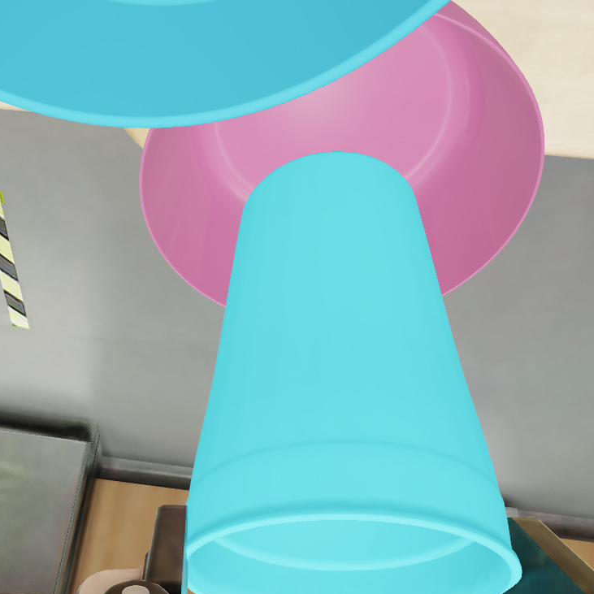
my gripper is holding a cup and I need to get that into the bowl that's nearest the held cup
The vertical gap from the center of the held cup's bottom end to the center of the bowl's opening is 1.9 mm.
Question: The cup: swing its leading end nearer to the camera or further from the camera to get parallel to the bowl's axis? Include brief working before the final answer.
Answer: Leading end at [327, 218]
50 mm back along its center line: [330, 345]
If it were straight, that would be at [329, 340]
The difference has a component of 4.8 px further from the camera
At about 2.32 px/mm, that's 4.8 / 2.32 = 2.1 mm
Its rear end leans asin(2.1 / 50) = 2° that way, so its leading end points nearer to the camera
So: further
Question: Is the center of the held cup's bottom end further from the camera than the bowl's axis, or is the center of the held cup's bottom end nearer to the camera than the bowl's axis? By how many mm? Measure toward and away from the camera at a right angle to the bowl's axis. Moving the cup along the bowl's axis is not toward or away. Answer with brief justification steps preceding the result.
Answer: Leading end at [327, 218], bowl at [329, 201]
Gap along the axis ≈ 1.9 mm
Pushed straight in, it lands at [326, 214]
Its miss has a component of 13.3 px further from the camera
Scale that way ≈ 2.55 px/mm
Offset = 13.3 / 2.55 = 5.2 mm
So: further, 5.2 mm
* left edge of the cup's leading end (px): [244, 226]
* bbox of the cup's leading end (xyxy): [244, 148, 414, 276]
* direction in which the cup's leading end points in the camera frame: [0.09, -0.85, 0.52]
